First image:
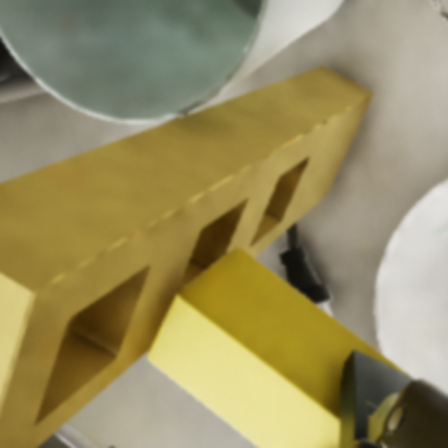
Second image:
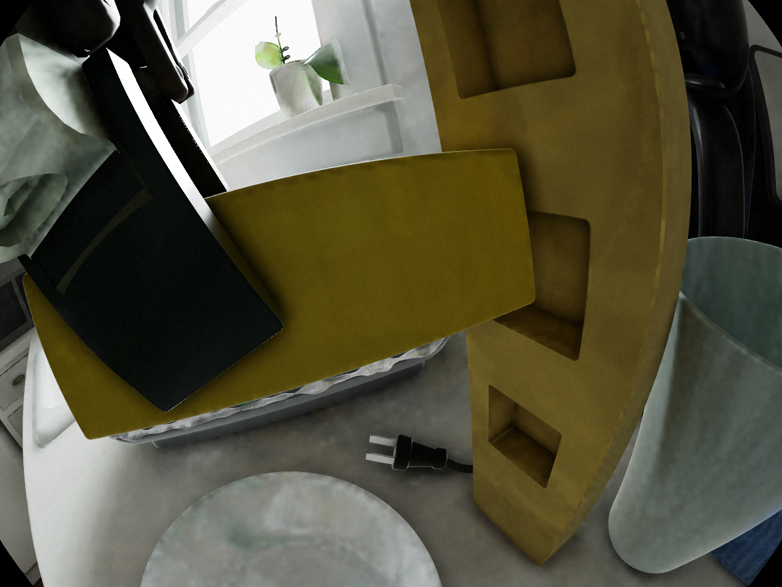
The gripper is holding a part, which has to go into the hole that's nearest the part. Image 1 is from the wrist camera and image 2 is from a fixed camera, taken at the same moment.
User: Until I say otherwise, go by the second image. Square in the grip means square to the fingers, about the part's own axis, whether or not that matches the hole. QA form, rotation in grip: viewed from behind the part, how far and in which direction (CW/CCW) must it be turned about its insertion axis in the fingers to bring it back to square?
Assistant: 14.2° CW
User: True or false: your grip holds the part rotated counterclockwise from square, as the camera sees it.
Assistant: True
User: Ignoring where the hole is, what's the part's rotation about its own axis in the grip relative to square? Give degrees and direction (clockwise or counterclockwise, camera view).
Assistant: 14.2° counterclockwise
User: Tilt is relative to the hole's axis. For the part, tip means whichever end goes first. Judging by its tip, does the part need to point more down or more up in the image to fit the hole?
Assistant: up
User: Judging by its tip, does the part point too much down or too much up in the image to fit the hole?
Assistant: down
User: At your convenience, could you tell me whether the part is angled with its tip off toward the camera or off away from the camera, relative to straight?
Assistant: Toward
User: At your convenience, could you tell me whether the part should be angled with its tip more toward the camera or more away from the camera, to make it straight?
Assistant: Away
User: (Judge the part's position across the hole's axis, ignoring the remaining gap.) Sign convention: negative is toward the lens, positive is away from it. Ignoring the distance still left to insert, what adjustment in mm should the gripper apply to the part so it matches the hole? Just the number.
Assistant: -2.1
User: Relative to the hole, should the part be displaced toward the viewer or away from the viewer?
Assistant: Toward the viewer
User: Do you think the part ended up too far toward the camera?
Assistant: No
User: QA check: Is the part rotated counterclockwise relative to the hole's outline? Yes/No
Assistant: Yes
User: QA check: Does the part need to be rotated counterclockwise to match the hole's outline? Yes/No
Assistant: No
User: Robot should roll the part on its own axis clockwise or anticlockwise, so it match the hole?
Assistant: clockwise
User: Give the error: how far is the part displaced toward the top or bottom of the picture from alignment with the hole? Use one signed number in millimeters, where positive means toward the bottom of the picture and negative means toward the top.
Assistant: -13.5 mm
